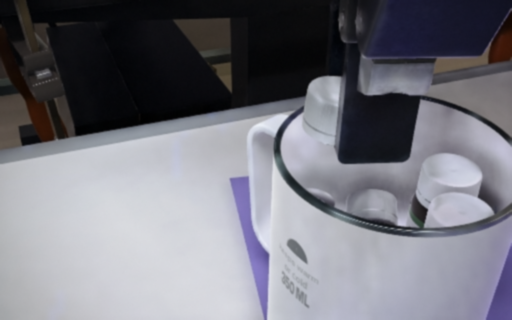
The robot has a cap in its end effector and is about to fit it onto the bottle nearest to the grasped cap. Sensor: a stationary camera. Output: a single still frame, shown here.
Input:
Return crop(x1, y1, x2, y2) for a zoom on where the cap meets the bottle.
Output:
crop(190, 60, 430, 300)
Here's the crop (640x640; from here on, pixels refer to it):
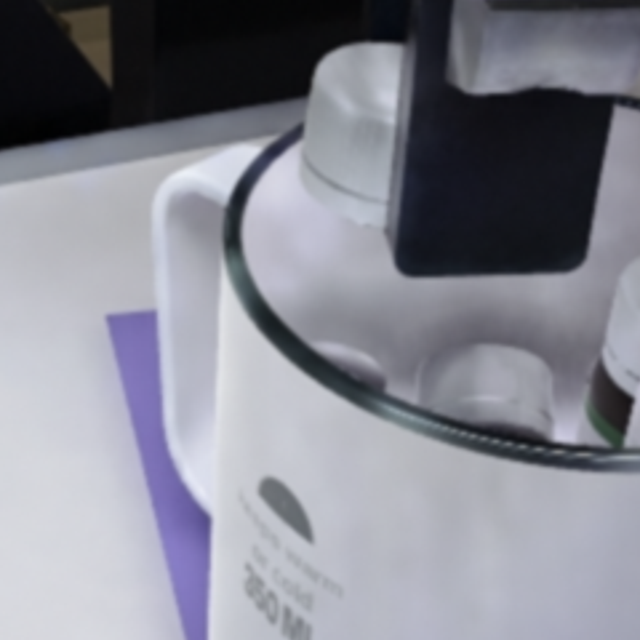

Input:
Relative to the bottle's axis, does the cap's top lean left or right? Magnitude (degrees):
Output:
4° right

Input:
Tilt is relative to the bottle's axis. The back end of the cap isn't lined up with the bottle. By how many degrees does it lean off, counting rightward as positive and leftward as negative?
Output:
+4°

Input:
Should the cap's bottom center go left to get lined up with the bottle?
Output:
yes

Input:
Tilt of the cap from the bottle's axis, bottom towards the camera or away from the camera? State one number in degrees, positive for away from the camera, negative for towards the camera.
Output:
-1

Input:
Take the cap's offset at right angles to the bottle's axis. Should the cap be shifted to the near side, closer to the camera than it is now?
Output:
No

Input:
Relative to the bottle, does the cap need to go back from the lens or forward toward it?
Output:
Back from the lens, 6.9 mm.
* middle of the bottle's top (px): (325, 378)
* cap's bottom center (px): (390, 183)
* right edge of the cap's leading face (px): (482, 196)
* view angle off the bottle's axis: 52°
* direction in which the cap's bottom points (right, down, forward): [-0.08, 0.83, 0.56]

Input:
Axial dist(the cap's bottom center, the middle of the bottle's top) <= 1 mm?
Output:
no
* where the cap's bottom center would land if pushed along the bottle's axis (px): (365, 416)
